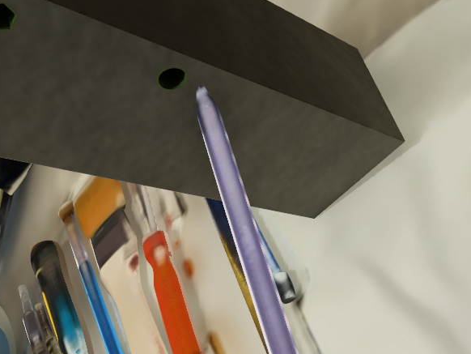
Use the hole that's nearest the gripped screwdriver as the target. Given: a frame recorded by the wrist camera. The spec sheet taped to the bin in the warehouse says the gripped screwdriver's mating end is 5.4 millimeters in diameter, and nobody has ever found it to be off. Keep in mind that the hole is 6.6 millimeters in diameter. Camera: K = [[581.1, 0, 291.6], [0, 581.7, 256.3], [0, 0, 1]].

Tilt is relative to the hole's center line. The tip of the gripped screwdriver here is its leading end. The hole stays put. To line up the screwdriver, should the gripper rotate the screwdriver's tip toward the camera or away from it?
Rotate the tip 3° away from the camera.
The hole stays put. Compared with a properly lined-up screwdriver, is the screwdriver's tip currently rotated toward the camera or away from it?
The tip is rotated 3° toward the camera.
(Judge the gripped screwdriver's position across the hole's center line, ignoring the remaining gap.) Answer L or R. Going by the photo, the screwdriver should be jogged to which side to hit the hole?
L
